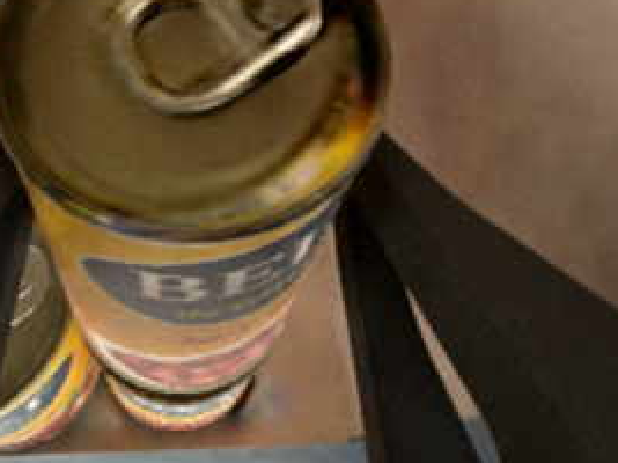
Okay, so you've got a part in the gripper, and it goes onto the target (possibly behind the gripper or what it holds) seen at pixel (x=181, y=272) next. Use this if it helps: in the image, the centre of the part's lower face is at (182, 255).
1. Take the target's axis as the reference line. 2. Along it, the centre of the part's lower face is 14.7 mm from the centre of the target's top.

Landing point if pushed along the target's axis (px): (181, 272)

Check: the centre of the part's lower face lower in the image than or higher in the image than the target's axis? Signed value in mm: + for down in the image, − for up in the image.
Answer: -0.1
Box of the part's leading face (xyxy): [64, 147, 298, 392]

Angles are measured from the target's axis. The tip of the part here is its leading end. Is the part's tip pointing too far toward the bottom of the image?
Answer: Yes
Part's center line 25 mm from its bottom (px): (184, 212)
